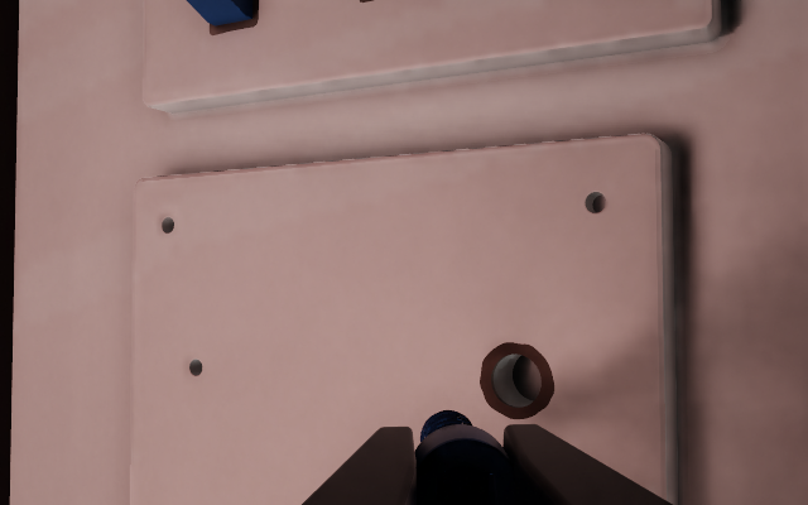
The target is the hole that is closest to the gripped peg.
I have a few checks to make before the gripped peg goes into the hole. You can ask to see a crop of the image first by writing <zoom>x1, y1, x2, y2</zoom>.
<zoom>280, 165, 620, 505</zoom>
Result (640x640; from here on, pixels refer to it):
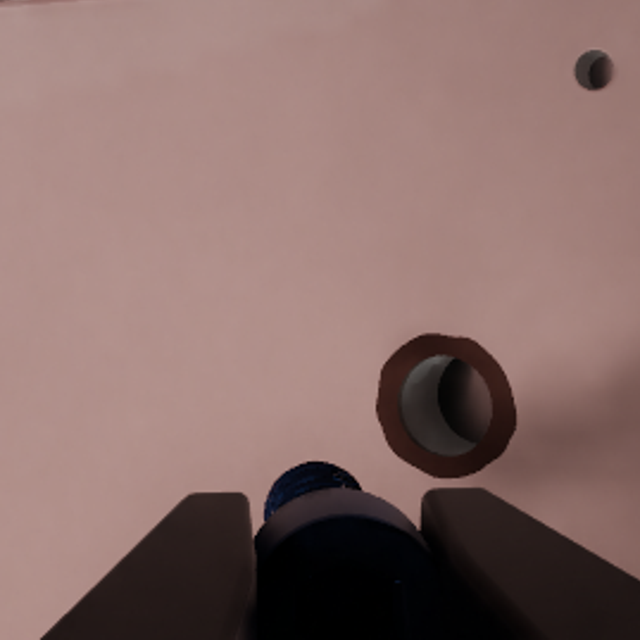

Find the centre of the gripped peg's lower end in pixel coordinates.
[315, 511]

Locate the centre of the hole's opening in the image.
[444, 406]

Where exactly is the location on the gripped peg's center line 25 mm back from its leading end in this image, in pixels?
[343, 603]

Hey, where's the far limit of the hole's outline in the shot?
[399, 419]

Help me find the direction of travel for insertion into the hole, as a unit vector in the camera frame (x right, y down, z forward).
[0.47, 0.04, 0.88]

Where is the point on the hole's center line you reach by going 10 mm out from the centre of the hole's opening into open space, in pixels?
[400, 416]

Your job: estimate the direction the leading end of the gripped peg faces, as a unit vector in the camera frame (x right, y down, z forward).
[-0.02, -0.02, 1.00]

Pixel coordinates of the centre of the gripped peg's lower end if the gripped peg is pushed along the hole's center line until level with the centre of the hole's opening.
[412, 478]

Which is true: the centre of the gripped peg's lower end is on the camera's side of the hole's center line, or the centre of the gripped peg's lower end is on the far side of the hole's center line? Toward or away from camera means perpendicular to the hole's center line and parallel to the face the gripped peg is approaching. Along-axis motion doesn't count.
Far side

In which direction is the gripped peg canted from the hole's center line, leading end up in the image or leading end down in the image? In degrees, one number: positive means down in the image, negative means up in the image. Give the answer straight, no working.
-12.5

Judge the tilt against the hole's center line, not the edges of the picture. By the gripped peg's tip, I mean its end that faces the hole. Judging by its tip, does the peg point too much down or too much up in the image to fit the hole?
up

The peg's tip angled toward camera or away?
away

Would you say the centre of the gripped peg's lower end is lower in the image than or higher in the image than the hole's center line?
Lower

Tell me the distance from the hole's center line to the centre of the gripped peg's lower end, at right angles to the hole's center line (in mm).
7.2 mm
